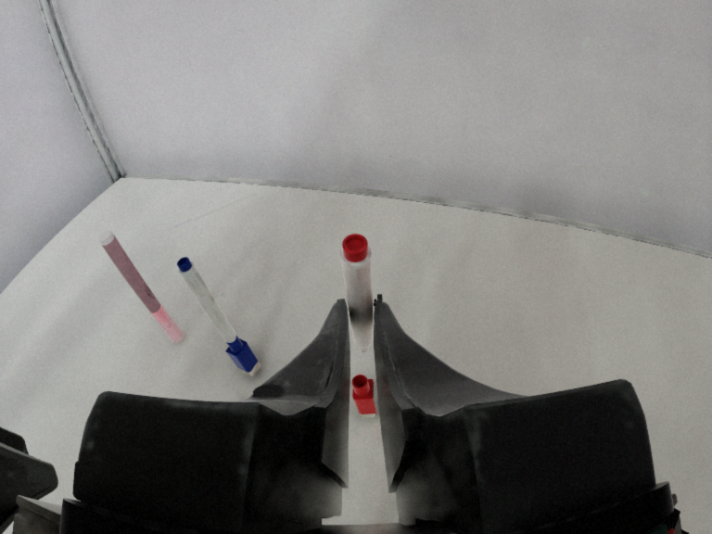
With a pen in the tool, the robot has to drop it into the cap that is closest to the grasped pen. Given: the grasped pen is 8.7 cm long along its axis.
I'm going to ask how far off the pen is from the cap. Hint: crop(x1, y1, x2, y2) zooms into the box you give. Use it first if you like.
crop(320, 300, 430, 410)
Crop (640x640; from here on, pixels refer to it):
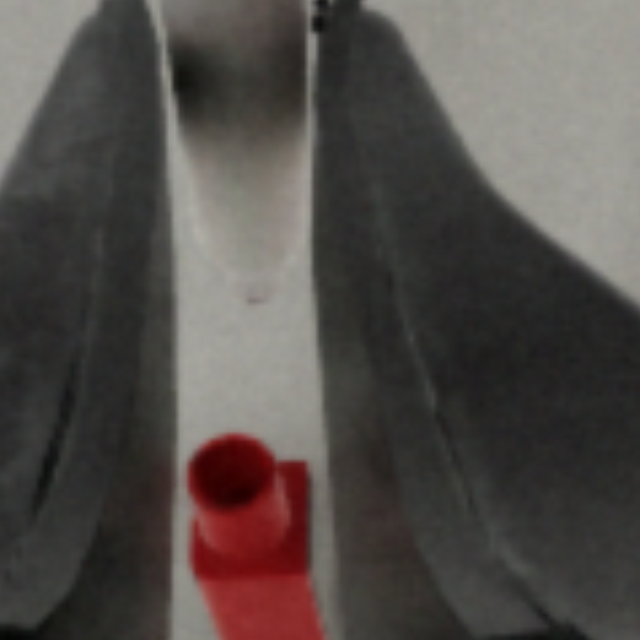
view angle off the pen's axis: 21.1°
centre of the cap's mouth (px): (230, 473)
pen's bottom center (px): (257, 290)
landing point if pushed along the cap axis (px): (296, 455)

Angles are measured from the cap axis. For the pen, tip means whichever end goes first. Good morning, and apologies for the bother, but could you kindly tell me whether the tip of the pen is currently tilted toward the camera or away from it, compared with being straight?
Away

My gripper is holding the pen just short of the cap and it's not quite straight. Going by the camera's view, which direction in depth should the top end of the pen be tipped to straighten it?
Away from the camera
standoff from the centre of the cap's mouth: 30 mm
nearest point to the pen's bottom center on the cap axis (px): (183, 310)
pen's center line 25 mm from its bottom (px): (247, 171)
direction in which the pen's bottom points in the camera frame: [0.05, 0.56, 0.83]
